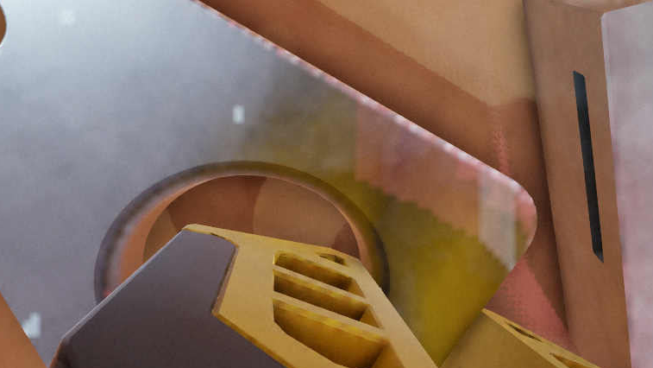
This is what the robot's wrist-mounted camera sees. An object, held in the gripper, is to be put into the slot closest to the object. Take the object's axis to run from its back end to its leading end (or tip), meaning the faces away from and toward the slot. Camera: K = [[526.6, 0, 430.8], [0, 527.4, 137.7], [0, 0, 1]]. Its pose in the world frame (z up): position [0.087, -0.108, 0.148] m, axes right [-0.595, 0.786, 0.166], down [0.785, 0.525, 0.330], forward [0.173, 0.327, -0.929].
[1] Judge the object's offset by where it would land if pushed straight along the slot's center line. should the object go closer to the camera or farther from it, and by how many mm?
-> farther from the camera, 2 mm
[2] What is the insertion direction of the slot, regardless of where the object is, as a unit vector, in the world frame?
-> [-0.76, 0.66, 0.00]
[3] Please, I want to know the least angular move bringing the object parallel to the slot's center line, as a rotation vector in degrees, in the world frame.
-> [0, 0, 0]
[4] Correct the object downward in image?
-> No
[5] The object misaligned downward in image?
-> Yes
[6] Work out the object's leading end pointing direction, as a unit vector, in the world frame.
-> [-0.76, 0.65, 0.00]
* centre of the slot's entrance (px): [589, 172]
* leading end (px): [535, 211]
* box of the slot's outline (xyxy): [572, 69, 604, 265]
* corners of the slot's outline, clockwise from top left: [572, 69], [584, 75], [604, 265], [593, 252]
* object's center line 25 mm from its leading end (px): [388, 251]
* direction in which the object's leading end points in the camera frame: [0.97, -0.25, 0.08]
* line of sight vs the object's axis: 77 degrees
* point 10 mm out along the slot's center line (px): [534, 187]
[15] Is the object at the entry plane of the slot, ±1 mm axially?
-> no
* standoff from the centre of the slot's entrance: 11 mm
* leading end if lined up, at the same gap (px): [526, 189]
